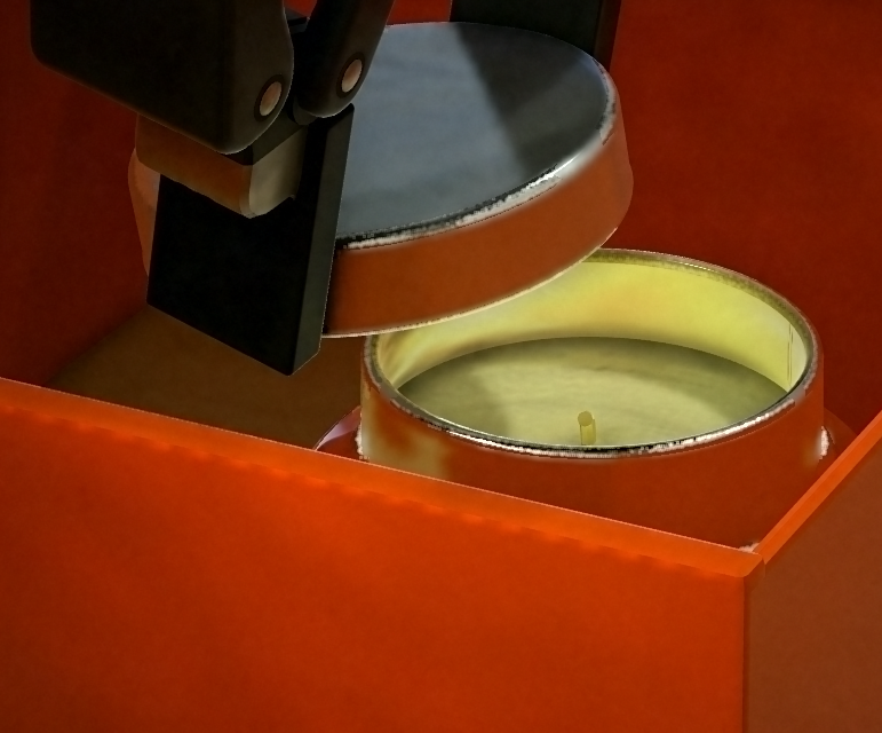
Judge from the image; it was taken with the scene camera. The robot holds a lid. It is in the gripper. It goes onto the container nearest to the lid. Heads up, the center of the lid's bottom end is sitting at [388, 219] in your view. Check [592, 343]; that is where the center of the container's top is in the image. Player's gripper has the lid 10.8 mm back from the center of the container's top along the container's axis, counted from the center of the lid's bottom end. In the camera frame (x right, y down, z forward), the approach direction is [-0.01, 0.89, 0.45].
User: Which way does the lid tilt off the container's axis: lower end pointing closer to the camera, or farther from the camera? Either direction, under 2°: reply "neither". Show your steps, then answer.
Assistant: If it were straight, the lid would be seen about 65° from end-on
It's seen about 64° from end-on
Its top leans 65 - 64 = 1° closer to the camera, so its lower end points farther from the camera
Answer: neither
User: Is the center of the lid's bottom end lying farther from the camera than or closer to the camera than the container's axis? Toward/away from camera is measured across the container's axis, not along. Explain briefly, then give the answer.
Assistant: Lower end at [388, 219], container at [592, 343]
Gap along the axis ≈ 10.8 mm
Pushed straight on, it lands at [389, 295]
Its miss has a component of 49.5 px farther from the camera
Scale that way ≈ 3.45 px/mm
Offset = 49.5 / 3.45 = 14.3 mm
Answer: Farther
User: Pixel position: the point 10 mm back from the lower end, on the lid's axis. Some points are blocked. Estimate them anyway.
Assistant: [375, 149]
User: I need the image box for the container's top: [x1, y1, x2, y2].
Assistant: [359, 245, 821, 452]
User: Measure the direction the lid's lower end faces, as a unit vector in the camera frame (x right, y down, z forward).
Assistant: [0.14, 0.87, 0.48]
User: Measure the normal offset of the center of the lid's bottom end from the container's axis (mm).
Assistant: 29.6
